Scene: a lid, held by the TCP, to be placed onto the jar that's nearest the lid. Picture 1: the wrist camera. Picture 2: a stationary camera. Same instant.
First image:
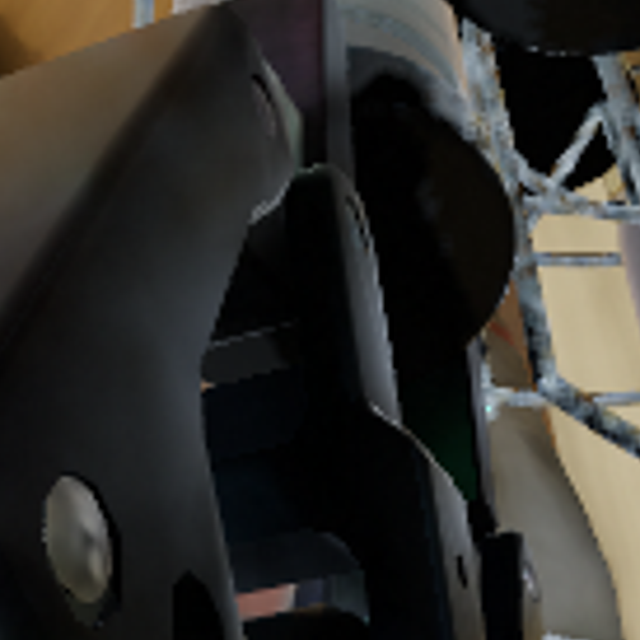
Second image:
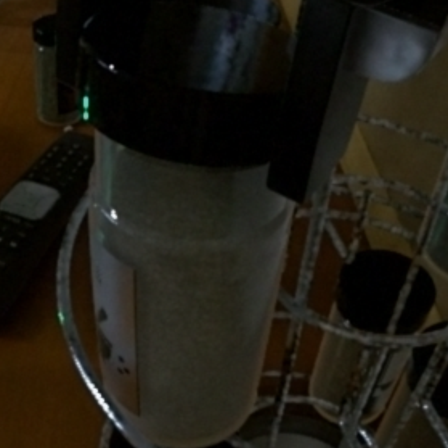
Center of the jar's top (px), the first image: [313, 147]
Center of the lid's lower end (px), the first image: [314, 204]
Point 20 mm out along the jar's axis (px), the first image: [312, 243]
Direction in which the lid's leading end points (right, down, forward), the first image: [-0.08, -0.54, 0.84]
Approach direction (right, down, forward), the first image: [0.02, -0.54, 0.84]
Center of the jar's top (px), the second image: [193, 174]
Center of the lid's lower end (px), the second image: [193, 103]
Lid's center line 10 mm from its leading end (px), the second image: [202, 54]
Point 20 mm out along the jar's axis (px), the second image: [201, 85]
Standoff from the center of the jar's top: 15 mm
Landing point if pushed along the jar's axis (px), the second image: [188, 168]
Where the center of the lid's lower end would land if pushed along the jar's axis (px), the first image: [314, 133]

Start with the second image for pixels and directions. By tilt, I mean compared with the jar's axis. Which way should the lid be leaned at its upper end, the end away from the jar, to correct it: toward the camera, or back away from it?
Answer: Toward the camera

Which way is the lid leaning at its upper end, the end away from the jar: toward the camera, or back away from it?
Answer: Back away from it

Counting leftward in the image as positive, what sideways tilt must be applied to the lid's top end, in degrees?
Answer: 4°

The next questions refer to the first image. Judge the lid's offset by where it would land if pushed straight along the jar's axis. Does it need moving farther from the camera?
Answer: Yes.
